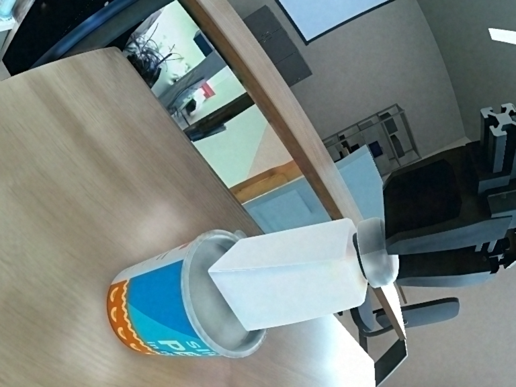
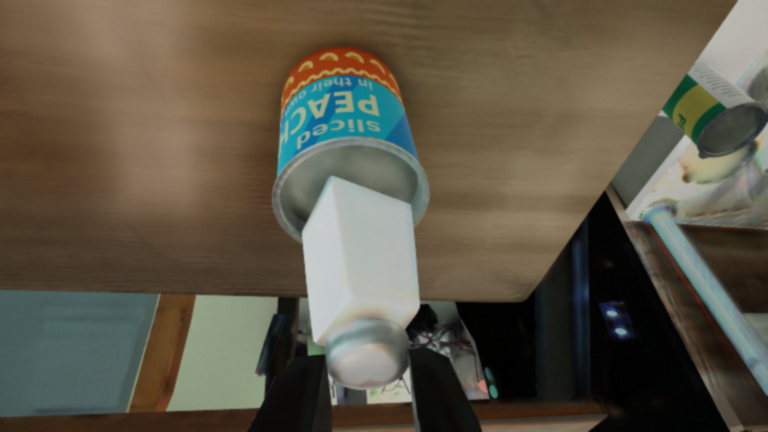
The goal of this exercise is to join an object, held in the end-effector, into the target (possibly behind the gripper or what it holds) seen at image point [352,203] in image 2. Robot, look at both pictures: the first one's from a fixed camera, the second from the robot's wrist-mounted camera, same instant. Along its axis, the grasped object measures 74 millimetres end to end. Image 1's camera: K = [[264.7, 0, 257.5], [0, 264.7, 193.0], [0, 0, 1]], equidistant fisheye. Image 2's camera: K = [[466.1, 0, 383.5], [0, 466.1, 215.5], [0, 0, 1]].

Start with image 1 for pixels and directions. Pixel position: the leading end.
[242, 282]
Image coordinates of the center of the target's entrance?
[234, 291]
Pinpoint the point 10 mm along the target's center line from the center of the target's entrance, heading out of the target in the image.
[250, 287]
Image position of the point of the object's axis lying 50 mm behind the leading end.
[338, 263]
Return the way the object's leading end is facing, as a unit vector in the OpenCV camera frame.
[-0.80, 0.32, 0.50]
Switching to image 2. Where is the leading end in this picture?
[354, 218]
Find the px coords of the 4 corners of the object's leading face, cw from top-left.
[330, 173], [411, 203], [375, 255], [298, 232]
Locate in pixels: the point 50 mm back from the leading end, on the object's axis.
[365, 310]
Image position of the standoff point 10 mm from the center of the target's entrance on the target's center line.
[354, 220]
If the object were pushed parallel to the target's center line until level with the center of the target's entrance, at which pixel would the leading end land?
[353, 209]
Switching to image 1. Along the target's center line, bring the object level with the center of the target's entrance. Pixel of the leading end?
[234, 284]
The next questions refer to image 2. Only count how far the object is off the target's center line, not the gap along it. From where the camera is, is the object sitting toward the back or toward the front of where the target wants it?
back
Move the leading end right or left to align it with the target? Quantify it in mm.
left, 0.3 mm
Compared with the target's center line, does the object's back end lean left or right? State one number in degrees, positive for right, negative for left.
+1
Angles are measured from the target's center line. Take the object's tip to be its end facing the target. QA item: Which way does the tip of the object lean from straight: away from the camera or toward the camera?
The tip leans 6° away from the camera.
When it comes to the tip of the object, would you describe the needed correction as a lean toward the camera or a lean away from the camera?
Toward
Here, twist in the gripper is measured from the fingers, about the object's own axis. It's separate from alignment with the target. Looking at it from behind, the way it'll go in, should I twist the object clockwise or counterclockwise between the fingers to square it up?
counterclockwise
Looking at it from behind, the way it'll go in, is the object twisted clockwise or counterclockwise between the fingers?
clockwise
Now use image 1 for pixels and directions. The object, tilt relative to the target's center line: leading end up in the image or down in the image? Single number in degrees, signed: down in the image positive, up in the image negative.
-5
